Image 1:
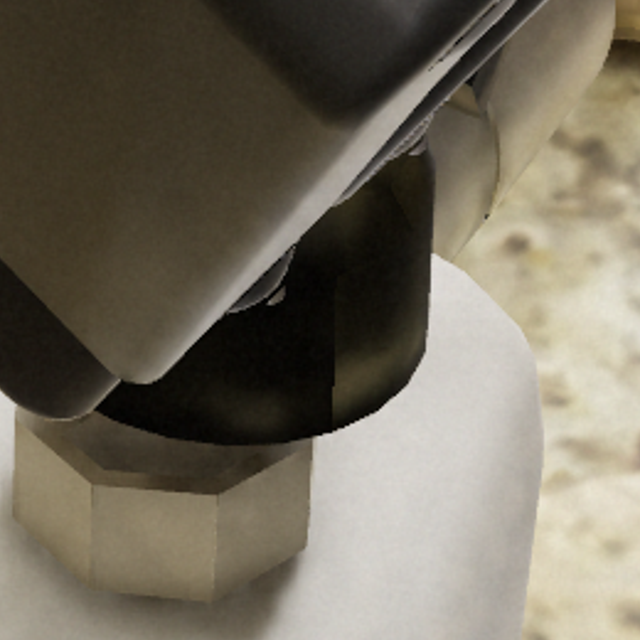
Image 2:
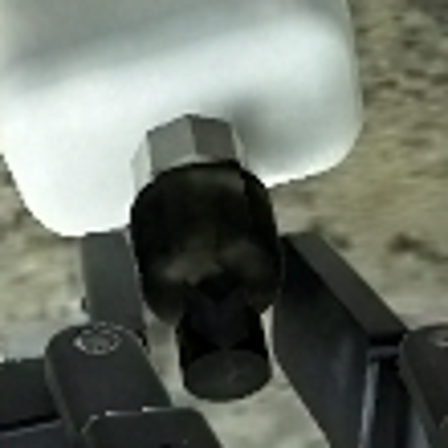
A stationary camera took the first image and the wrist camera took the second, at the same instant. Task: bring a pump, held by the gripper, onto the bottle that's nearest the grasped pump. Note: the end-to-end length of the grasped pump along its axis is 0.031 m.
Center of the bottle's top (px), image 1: [169, 388]
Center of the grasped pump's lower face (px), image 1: [217, 317]
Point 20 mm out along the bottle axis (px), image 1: [178, 140]
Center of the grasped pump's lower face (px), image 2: [199, 213]
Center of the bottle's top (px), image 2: [194, 192]
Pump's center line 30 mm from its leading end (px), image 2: [226, 376]
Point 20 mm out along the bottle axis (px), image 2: [212, 288]
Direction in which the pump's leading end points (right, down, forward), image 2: [-0.02, -0.76, 0.65]
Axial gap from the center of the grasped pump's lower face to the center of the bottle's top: 7.0 mm
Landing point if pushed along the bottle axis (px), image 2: [193, 181]
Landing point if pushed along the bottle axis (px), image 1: [213, 402]

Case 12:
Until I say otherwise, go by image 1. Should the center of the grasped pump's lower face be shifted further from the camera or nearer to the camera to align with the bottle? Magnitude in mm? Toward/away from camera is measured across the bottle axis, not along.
Further, 1.2 mm

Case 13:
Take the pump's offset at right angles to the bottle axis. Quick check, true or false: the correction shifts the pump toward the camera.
False

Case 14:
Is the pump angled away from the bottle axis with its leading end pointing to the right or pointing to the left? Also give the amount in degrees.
Right, 1°

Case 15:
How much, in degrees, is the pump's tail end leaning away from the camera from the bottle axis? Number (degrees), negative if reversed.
+1
